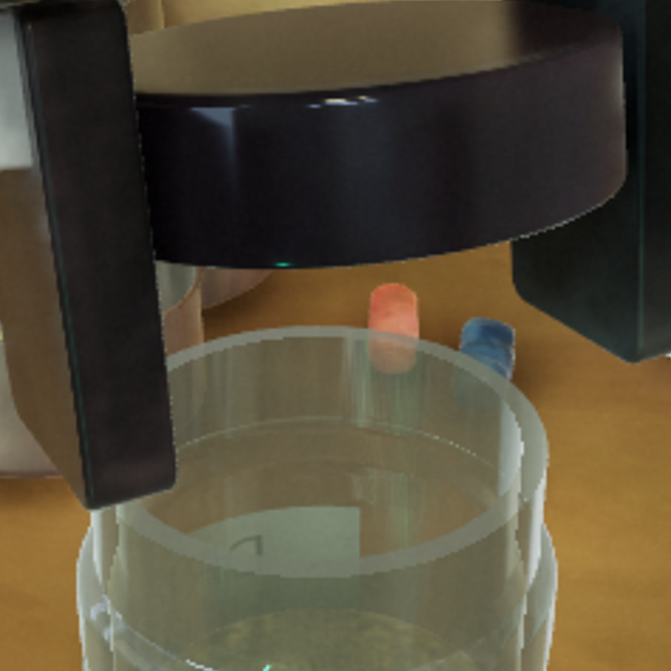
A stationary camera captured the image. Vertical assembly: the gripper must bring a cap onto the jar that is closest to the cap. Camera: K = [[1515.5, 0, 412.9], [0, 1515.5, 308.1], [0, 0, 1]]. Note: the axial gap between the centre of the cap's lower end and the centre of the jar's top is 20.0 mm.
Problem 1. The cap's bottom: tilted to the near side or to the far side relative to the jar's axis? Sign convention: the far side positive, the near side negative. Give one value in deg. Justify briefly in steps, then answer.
If it were straight, the cap would be seen about 67° from end-on
It's seen about 76° from end-on
Its rear end leans 76 - 67 = 9° to the far side, so its bottom points to the near side
=> -9
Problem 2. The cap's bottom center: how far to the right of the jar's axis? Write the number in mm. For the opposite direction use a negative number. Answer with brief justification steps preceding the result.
Bottom at (353, 187), jar at (318, 434)
Gap along the axis ≈ 20.0 mm
Pushed straight on, it lands at (351, 397)
Its miss has a component of 32.4 px right
Scale that way ≈ 11.66 px/mm
Offset = 32.4 / 11.66 = 2.8 mm
=> 2.8
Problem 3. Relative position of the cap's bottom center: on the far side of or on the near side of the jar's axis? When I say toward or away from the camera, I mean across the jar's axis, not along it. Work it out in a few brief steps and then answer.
Bottom at (353, 187), jar at (318, 434)
Gap along the axis ≈ 20.0 mm
Pushed straight on, it lands at (351, 397)
Its miss has a component of 37.2 px to the far side
Scale that way ≈ 6.18 px/mm
Offset = 37.2 / 6.18 = 6.0 mm
=> far side
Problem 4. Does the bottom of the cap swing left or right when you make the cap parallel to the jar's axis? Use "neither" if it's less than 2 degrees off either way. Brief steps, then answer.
Bottom at (353, 187)
10 mm back along its center line: (342, 65)
If it were straight, that would be at (355, 69)
The difference has a component of 12.1 px left
At about 12.69 px/mm, that's 12.1 / 12.69 = 1.0 mm
Its rear end leans asin(1.0 / 10) = 6° that way, so its bottom points right
=> left
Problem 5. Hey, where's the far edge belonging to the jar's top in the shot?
(321, 324)
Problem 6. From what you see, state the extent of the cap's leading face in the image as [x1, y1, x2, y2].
[79, 126, 625, 271]
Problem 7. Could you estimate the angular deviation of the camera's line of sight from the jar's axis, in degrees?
57 degrees
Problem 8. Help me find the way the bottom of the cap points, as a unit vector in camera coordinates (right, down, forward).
[0.07, 0.94, 0.33]
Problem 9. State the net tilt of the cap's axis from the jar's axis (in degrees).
11 degrees
